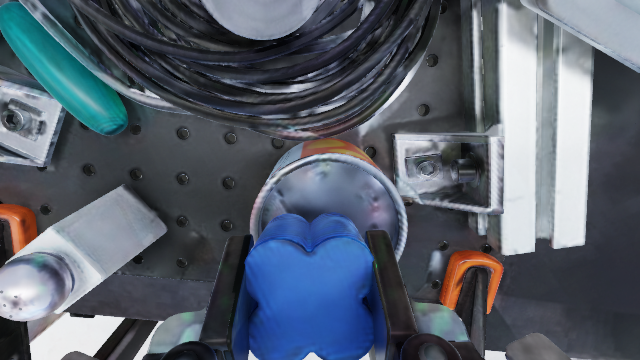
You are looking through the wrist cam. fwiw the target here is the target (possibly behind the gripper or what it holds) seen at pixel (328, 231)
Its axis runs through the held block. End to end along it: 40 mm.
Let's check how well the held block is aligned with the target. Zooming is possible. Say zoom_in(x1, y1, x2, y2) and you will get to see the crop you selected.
zoom_in(160, 20, 500, 360)
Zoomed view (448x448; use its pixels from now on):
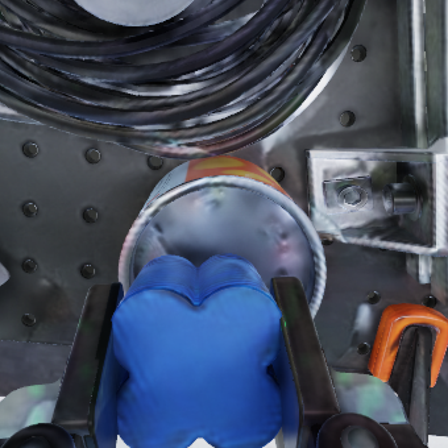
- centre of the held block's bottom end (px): (199, 315)
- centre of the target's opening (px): (222, 278)
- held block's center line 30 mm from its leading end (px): (198, 354)
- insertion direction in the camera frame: [-0.02, -0.25, 0.97]
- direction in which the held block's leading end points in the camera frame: [-0.02, -0.07, 1.00]
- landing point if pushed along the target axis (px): (199, 303)
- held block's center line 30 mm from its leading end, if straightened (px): (198, 375)
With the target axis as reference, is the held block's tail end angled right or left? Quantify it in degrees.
right, 1°
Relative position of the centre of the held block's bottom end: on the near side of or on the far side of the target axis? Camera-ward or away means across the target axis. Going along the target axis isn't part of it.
far side
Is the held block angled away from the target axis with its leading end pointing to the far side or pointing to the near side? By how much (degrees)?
far side, 10°
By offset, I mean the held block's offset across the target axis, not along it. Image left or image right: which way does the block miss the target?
Image left
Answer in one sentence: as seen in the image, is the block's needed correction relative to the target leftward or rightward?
Its needed correction is rightward.
